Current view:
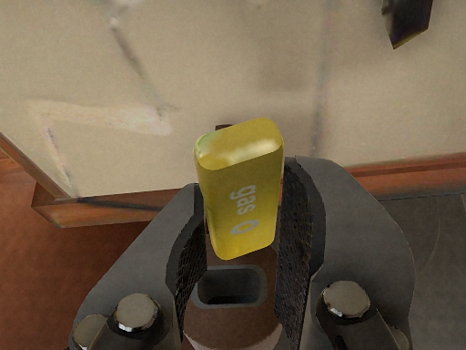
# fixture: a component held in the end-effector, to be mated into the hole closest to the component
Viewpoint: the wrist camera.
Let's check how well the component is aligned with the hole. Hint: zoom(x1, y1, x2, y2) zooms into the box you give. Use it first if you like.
zoom(150, 110, 370, 330)
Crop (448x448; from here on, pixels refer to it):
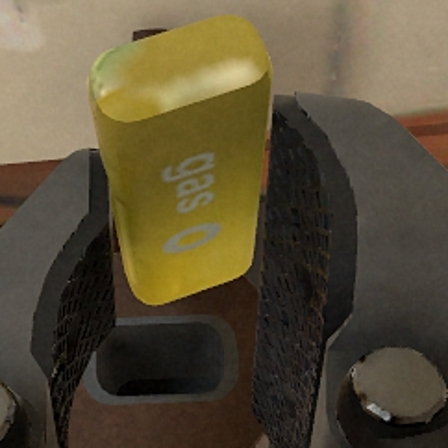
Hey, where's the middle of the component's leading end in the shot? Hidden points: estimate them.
(189, 266)
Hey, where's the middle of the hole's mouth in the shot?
(159, 358)
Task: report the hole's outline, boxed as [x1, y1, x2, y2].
[95, 322, 224, 396]
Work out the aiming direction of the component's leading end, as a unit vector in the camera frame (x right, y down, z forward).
[0.04, 0.50, 0.87]
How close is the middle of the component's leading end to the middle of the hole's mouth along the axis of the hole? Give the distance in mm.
14 mm
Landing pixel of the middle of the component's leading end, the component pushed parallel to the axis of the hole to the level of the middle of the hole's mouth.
(190, 294)
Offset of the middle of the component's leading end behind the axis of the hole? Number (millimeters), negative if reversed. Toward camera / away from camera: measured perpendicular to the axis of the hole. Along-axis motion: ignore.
11
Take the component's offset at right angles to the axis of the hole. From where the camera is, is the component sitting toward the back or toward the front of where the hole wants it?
back
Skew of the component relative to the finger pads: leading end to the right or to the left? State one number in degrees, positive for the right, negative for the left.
1
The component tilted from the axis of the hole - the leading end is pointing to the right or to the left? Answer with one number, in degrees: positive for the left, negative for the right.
0
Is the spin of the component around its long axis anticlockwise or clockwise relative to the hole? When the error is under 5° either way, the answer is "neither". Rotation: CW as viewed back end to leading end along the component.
Anticlockwise
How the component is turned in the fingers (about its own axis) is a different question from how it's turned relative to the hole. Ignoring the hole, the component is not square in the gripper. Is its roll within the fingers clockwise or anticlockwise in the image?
Anticlockwise
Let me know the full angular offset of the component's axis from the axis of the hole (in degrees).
0°
